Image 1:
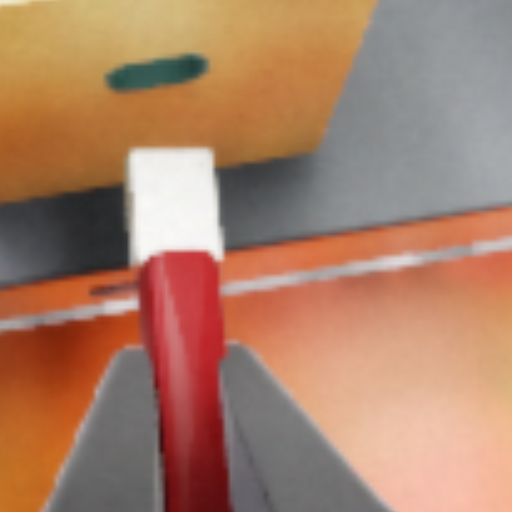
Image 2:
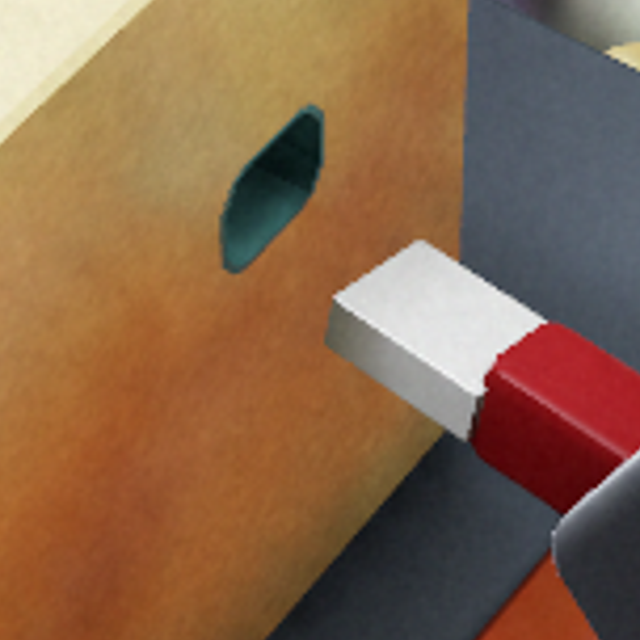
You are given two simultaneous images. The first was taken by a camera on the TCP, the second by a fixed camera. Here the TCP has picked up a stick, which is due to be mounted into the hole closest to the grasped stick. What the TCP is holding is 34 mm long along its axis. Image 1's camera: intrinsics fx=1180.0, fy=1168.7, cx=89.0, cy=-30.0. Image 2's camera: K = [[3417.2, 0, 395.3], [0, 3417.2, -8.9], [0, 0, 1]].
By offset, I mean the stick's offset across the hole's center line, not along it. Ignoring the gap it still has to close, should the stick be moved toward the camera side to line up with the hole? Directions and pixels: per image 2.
Yes

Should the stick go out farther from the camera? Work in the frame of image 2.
No

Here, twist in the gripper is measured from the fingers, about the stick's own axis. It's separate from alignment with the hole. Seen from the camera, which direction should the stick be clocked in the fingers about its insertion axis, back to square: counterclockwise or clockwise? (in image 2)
counterclockwise

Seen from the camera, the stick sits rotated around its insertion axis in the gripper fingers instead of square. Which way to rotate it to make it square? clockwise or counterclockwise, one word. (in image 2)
counterclockwise

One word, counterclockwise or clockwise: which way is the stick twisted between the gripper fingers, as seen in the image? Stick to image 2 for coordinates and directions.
clockwise

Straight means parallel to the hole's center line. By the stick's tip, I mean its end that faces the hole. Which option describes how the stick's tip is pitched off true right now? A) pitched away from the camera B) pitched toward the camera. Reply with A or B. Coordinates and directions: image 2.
A

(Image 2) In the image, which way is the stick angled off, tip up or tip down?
Tip up

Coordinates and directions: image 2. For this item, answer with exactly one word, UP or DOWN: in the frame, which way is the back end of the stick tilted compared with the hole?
DOWN

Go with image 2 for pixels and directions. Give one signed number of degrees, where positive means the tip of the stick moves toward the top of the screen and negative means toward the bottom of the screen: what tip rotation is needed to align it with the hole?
-5

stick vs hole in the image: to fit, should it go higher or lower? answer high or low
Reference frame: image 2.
high

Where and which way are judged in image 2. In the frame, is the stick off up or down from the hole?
down

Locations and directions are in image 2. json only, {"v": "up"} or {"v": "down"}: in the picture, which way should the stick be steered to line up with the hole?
{"v": "up"}
